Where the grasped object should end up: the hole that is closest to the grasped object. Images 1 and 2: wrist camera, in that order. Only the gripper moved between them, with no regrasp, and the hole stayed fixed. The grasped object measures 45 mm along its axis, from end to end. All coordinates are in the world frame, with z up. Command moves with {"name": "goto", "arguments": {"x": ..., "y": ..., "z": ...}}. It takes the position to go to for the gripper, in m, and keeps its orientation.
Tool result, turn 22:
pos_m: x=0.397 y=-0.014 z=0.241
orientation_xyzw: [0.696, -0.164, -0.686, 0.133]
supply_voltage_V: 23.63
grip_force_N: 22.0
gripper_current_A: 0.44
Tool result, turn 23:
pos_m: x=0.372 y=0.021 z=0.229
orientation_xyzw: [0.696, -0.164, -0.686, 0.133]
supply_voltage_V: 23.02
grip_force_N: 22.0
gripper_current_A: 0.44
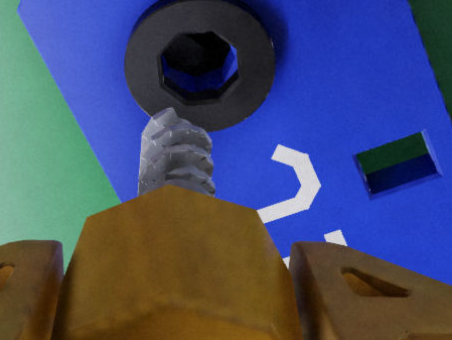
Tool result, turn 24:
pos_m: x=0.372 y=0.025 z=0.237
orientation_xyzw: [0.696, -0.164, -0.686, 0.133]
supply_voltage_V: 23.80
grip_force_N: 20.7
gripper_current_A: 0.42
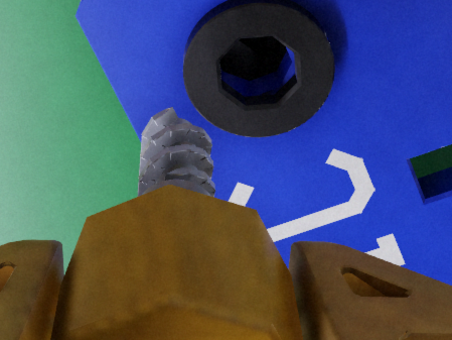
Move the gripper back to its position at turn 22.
{"name": "goto", "arguments": {"x": 0.397, "y": -0.014, "z": 0.241}}
